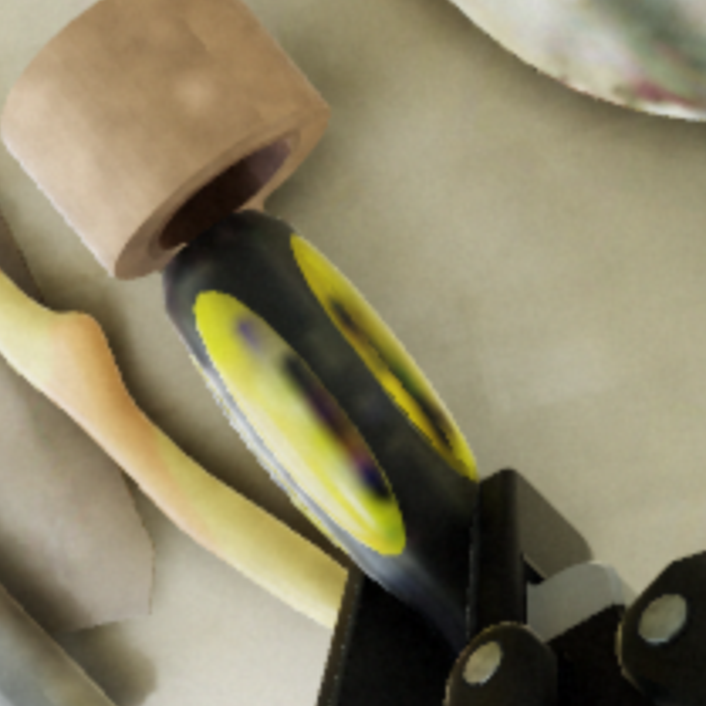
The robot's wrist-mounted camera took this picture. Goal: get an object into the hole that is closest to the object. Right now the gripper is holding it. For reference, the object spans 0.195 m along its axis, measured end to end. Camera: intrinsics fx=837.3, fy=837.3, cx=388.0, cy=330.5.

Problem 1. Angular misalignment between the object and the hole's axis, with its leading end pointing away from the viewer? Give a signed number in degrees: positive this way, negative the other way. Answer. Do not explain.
2

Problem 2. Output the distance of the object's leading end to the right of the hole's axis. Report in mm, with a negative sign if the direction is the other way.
-6.5

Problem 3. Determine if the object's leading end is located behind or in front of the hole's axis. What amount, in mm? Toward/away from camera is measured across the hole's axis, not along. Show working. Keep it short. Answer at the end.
Leading end at (206, 239), hole at (225, 196)
Gap along the axis ≈ 2.7 mm
Pushed straight in, it lands at (195, 225)
Its miss has a component of 4.4 px away from the viewer
Scale that way ≈ 1.5 px/mm
Offset = 4.4 / 1.5 = 2.9 mm
Final answer: Behind, 2.9 mm
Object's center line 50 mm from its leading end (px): (402, 495)
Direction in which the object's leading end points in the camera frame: [-0.61, -0.79, 0.02]
